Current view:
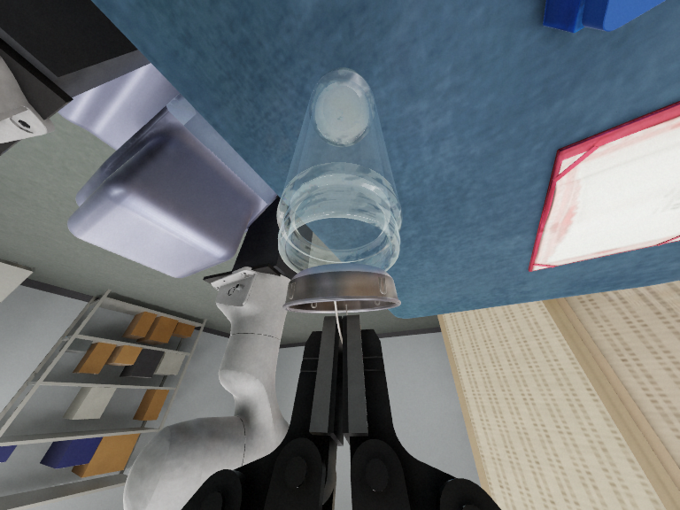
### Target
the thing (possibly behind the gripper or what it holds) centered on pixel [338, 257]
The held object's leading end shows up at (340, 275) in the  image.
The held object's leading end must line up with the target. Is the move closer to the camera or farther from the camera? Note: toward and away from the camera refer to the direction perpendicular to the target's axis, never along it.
closer
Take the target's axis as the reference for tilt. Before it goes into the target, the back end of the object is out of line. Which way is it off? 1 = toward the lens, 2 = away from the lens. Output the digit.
2
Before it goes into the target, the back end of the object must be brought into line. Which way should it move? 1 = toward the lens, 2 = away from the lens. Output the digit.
1
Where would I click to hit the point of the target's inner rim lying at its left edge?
(285, 255)
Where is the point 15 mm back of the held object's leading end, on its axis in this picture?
(341, 307)
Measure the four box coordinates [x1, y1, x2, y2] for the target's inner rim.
[285, 218, 392, 282]
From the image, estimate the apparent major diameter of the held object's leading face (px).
92 px
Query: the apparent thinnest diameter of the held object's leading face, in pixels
24 px
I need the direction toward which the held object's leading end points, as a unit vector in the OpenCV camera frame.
[-0.03, -0.94, 0.35]
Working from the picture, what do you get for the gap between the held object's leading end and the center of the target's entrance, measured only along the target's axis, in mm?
9.1 mm
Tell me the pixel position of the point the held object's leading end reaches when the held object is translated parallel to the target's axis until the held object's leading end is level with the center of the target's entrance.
(341, 259)
